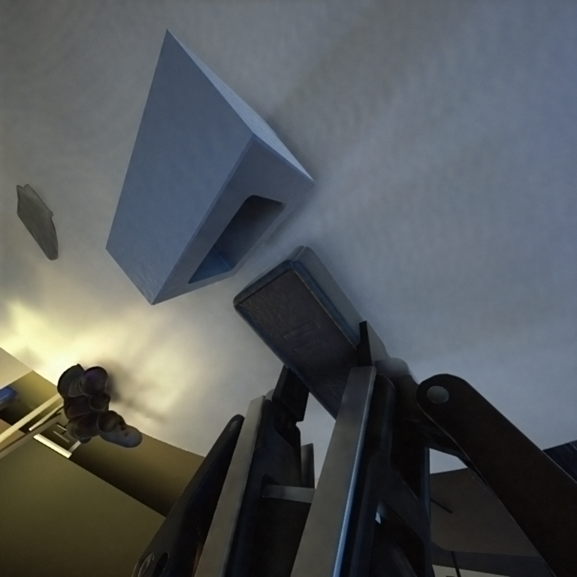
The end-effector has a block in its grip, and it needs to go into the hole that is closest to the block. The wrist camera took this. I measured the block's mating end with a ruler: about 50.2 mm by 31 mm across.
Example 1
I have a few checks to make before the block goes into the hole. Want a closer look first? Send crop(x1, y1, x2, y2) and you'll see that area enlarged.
crop(110, 227, 460, 577)
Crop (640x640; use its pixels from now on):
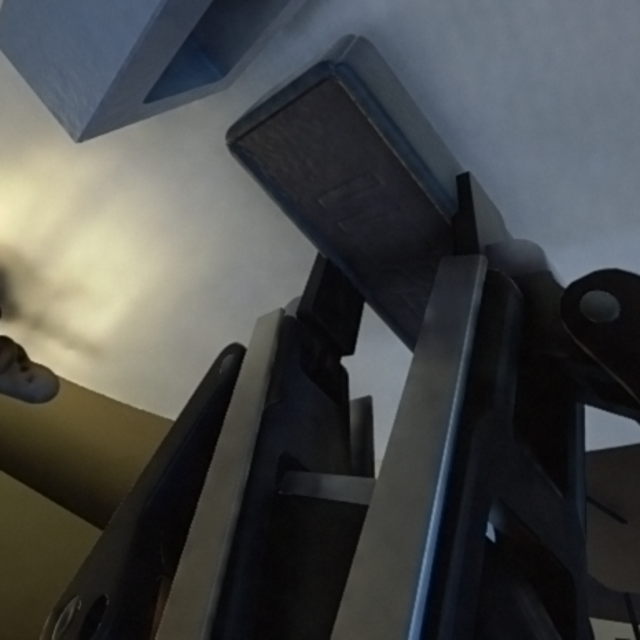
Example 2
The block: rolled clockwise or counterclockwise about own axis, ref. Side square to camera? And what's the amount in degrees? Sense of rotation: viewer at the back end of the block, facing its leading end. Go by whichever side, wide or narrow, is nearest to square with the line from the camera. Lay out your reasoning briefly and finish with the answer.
Across its leading end, its midline runs from [242, 112] to [339, 40]
Square to the camera, that would run from [231, 124] to [340, 36]
So it's rolled about 32° counterclockwise
Answer: Counterclockwise, 32°
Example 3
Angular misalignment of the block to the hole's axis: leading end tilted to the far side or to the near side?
Near side
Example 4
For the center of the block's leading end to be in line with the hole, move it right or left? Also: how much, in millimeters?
Left, 2.5 mm
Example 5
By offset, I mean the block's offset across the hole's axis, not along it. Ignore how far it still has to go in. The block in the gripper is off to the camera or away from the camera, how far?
Away from the camera, 19.2 mm.
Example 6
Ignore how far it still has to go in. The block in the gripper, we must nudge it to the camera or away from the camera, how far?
To the camera, 19.2 mm.
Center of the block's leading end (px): [286, 80]
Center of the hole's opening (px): [234, 31]
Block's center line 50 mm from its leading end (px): [379, 195]
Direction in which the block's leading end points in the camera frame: [-0.61, -0.76, -0.21]
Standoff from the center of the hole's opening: 14.7 mm
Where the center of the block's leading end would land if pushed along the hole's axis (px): [256, 43]
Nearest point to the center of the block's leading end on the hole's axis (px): [271, 76]
